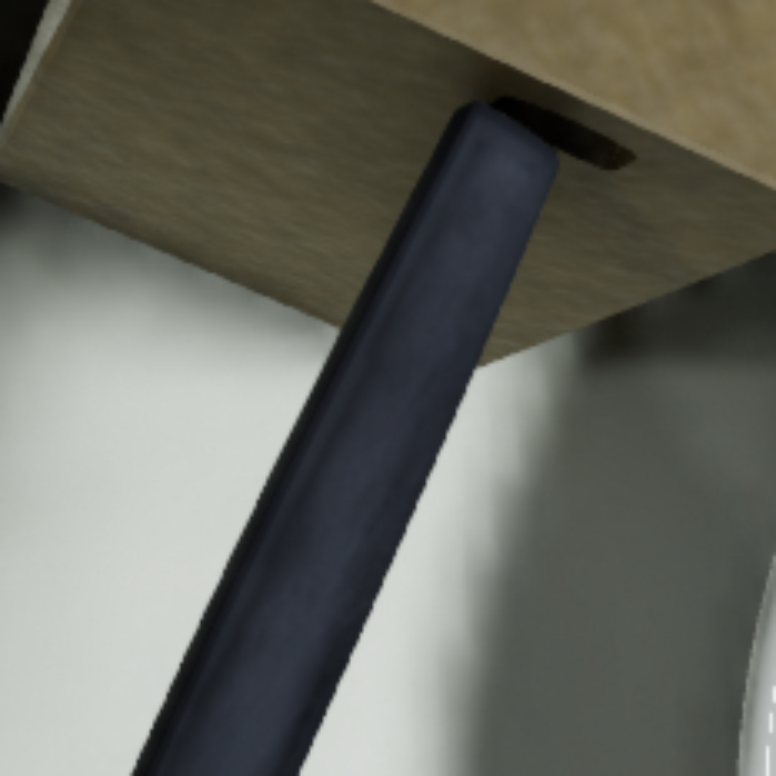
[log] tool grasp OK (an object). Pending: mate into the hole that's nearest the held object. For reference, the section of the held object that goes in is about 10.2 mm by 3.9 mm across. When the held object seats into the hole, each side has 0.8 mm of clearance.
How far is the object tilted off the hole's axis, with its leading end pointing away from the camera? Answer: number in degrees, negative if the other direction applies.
0
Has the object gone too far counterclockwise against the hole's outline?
No
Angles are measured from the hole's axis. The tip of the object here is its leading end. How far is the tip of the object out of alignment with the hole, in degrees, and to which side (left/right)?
4 degrees, right
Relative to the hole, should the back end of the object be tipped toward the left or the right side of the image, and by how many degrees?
Toward the right side, 4 degrees
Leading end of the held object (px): [514, 124]
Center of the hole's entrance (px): [561, 133]
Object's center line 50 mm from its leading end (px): [243, 712]
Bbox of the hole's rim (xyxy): [484, 96, 635, 170]
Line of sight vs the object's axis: 67°
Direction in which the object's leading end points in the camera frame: [0.42, -0.90, 0.06]
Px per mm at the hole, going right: 13.2
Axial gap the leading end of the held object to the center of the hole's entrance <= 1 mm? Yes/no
Yes
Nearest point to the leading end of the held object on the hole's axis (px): [558, 140]
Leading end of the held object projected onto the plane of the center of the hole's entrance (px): [517, 117]
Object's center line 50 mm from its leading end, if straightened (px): [291, 732]
